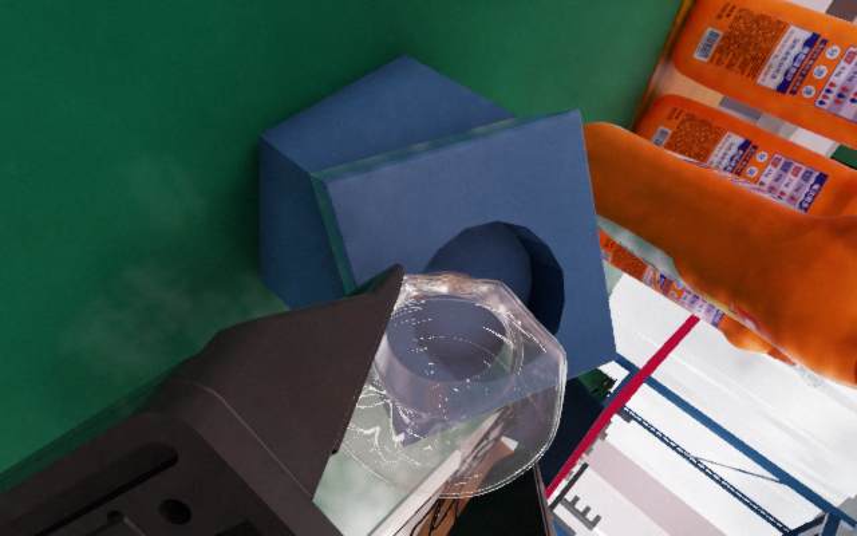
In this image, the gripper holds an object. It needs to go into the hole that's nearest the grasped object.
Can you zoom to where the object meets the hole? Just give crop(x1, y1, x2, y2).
crop(200, 0, 710, 510)
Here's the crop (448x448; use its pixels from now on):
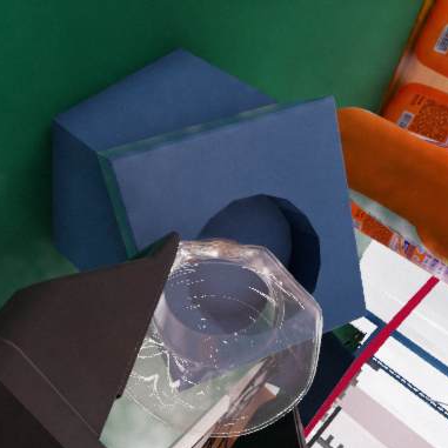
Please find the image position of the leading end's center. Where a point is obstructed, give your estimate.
(215, 289)
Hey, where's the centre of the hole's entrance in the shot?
(256, 267)
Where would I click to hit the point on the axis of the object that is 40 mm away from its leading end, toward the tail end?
(212, 352)
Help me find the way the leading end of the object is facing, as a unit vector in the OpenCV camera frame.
[0.05, -0.35, 0.94]
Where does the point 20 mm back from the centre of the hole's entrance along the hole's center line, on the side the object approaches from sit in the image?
(279, 283)
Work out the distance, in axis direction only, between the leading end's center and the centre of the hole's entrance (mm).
8.5 mm
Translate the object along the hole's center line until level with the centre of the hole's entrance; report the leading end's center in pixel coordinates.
(208, 282)
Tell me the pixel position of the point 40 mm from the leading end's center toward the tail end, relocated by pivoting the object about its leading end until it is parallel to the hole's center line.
(260, 333)
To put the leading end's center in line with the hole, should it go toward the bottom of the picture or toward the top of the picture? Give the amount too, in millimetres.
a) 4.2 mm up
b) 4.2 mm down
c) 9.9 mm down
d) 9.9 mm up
a
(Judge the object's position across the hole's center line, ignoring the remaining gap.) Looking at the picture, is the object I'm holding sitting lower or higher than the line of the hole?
lower
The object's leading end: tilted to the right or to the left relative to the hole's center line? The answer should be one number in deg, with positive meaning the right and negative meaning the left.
20
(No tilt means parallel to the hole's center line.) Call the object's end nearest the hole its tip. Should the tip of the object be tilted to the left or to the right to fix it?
The tip should be tilted to the left.
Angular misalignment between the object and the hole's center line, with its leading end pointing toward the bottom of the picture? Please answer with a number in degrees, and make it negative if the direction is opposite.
-8
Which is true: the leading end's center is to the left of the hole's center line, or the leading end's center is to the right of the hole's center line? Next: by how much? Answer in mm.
left, 20.2 mm
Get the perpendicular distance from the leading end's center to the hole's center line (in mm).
20.7 mm
